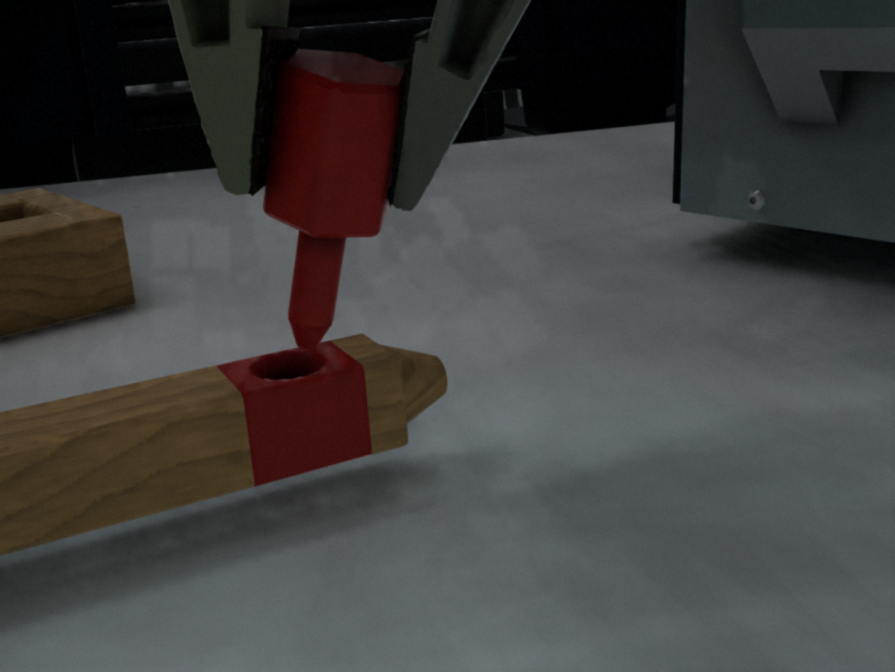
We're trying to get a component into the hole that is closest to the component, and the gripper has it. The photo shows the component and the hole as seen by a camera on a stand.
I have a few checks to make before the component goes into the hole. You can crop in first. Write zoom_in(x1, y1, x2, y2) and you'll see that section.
zoom_in(160, 120, 500, 460)
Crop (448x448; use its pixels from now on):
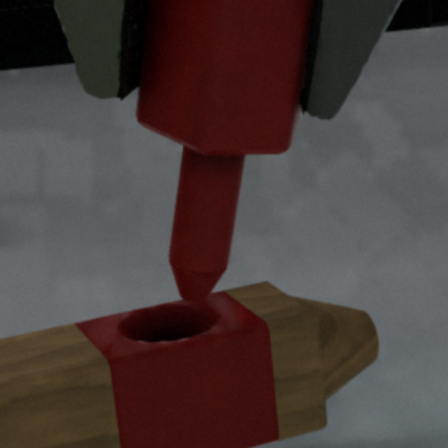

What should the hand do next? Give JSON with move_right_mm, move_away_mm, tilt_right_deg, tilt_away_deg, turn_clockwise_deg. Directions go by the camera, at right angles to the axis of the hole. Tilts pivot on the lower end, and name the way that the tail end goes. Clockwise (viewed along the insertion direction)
{"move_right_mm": -3.2, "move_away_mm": 6.2, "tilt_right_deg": -12, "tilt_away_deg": 11, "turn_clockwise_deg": 0}
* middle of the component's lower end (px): (193, 297)
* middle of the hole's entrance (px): (168, 322)
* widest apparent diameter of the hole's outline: 94 px
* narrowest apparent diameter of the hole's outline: 32 px
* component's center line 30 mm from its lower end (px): (228, 58)
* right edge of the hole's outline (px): (215, 317)
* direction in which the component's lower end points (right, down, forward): [-0.19, 0.87, 0.46]
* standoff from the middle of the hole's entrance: 5 mm
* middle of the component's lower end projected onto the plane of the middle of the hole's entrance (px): (197, 337)
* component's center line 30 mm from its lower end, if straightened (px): (165, 43)
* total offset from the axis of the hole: 7 mm
